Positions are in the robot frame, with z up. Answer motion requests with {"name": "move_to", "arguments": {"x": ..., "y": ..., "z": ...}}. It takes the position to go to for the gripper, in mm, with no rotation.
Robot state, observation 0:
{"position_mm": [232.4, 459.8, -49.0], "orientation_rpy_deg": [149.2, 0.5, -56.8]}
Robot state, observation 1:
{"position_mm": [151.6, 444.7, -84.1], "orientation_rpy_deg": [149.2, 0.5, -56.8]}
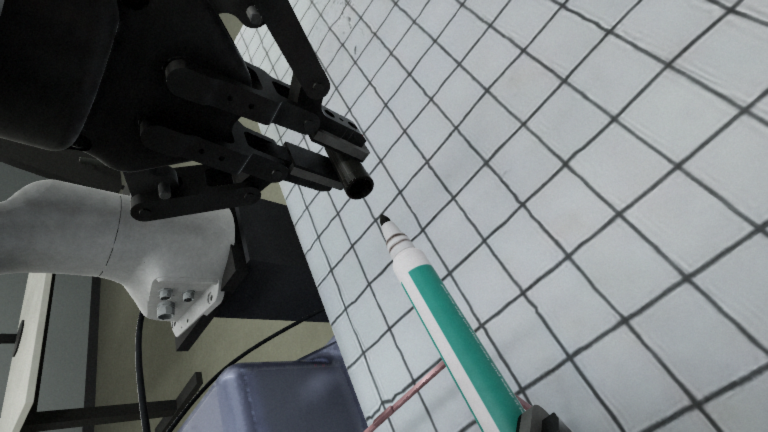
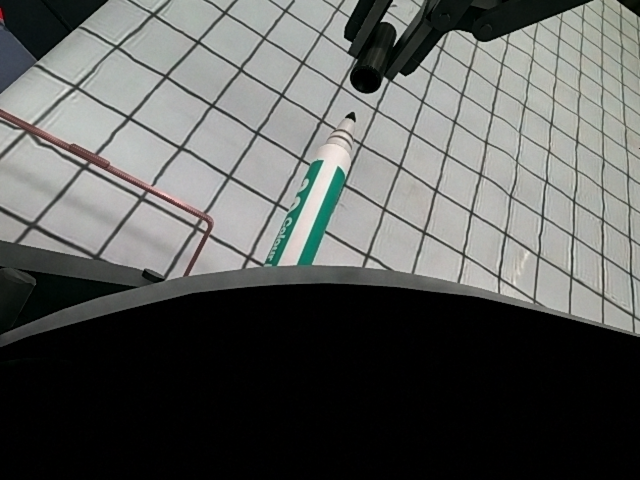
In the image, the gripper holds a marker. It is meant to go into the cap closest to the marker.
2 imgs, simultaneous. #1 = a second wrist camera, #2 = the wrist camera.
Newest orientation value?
[149.2, 0.5, -56.8]
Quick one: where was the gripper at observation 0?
[232.4, 459.8, -49.0]
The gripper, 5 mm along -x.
{"name": "move_to", "arguments": {"x": 146.6, "y": 444.7, "z": -84.1}}
